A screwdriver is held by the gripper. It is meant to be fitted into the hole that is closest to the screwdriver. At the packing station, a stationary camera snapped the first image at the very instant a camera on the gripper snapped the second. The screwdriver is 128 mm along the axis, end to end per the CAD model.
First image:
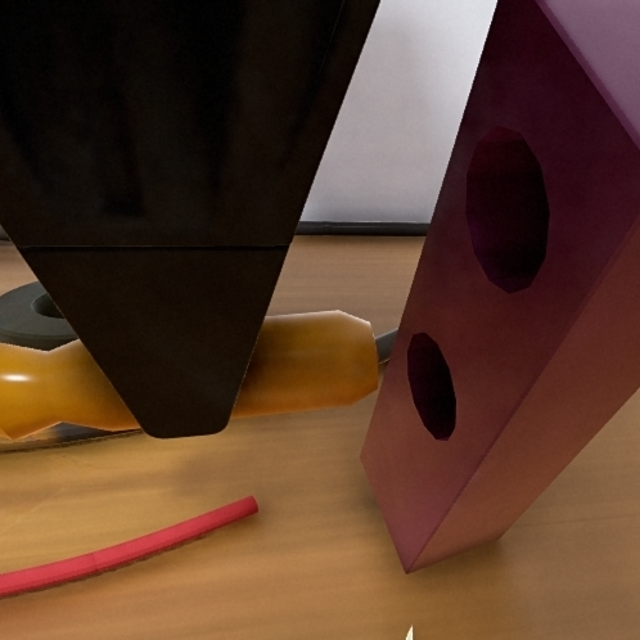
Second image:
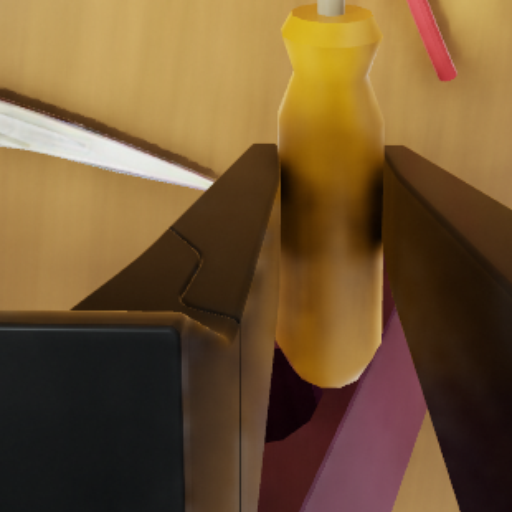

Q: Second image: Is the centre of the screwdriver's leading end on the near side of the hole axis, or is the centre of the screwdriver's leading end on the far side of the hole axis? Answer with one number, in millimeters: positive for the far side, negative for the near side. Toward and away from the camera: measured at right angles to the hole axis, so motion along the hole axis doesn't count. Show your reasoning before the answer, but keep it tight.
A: The second image: leading end at (326, 364), hole at (266, 392)
The first image: leading end at (378, 355), hole at (430, 387)
Let g be the gap along the axis, d the offset away from the second image's camera, and s the offset to the right in the second image
s ≈ 10.7 mm
In the second image it looks 0.9 mm out along the axis: 0.75 g + 0.67 d - 0.04 s = 0.9
In the first image it looks -7.5 mm across the axis (down is positive): 0.91 d - 0.41 s = -7.5
Solving: g = 4.8 mm, d = -3.4 mm
Answer: -3.4
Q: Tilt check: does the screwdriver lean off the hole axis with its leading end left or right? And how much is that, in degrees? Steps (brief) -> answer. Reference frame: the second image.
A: Leading end at (326, 364)
50 mm back along its center line: (330, 65)
If it were straight, that would be at (254, 74)
The difference has a component of 75.8 px right
At about 6.73 px/mm, that's 75.8 / 6.73 = 11.3 mm
Its rear end leans asin(11.3 / 50) = 13° that way, so its leading end points left
Answer: left, 13°
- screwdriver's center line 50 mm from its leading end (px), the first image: (49, 387)
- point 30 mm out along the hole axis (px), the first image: (245, 429)
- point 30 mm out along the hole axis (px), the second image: (222, 231)
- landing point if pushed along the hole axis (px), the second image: (332, 389)
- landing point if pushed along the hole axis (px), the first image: (403, 350)
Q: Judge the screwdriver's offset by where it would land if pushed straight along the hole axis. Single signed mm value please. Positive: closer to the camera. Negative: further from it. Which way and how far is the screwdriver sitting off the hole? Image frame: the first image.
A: -8.6
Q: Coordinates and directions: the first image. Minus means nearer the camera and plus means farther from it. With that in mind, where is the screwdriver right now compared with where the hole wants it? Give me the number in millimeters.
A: +8.6 mm
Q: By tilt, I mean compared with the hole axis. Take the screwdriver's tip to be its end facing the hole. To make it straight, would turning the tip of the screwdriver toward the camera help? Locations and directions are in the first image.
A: No
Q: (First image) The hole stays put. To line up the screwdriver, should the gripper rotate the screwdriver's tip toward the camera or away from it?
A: Rotate the tip 12° away from the camera.
